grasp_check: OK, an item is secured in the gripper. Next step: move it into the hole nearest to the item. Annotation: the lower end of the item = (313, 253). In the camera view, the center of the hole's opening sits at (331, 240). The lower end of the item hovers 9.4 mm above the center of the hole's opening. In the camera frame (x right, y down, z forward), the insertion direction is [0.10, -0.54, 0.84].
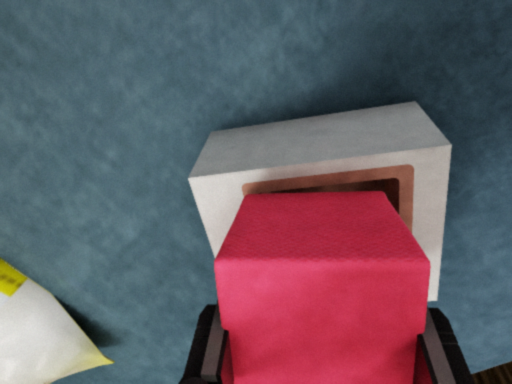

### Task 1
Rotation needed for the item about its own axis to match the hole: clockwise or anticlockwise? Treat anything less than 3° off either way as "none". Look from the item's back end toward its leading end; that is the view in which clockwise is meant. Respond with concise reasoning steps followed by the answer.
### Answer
Across its leading end, its midline runs from (249, 253) to (380, 252)
Matched to the hole, that would run from (250, 259) to (380, 246)
So it's rolled about 6° clockwise
So: Anticlockwise
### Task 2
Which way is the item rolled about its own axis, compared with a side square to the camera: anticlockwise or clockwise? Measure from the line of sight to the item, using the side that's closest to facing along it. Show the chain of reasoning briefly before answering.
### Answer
Across its leading end, its midline runs from (249, 253) to (380, 252)
Square to the camera, that would run from (249, 255) to (381, 249)
So it's rolled about 3° clockwise
So: Clockwise
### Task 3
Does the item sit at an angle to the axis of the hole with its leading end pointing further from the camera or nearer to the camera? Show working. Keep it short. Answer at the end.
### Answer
If it were straight, the item would be seen about 42° from end-on
It's seen about 28° from end-on
Its back end leans 42 - 28 = 14° nearer to the camera, so its leading end points further from the camera
So: Further
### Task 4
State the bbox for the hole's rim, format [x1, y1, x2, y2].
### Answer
[255, 176, 399, 289]
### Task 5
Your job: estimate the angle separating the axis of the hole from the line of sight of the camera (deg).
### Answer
40°
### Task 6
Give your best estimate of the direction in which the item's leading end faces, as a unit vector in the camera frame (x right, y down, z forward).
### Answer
[0.12, -0.32, 0.94]
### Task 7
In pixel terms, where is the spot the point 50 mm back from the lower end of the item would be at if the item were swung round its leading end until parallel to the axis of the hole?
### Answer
(317, 333)
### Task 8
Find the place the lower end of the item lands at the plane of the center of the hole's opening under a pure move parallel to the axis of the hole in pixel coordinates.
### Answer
(313, 241)
